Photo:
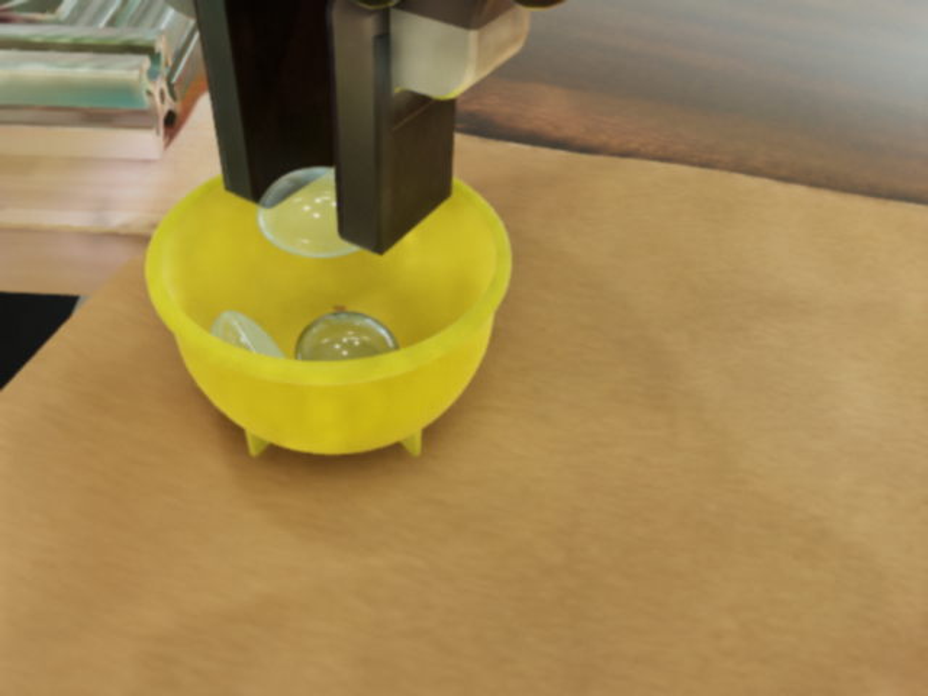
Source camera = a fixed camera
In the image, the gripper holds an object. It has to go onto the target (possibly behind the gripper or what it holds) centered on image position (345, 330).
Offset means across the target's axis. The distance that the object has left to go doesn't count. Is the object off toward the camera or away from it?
toward
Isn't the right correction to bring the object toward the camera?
No
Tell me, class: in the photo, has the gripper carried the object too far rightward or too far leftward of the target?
It has carried it too far leftward.
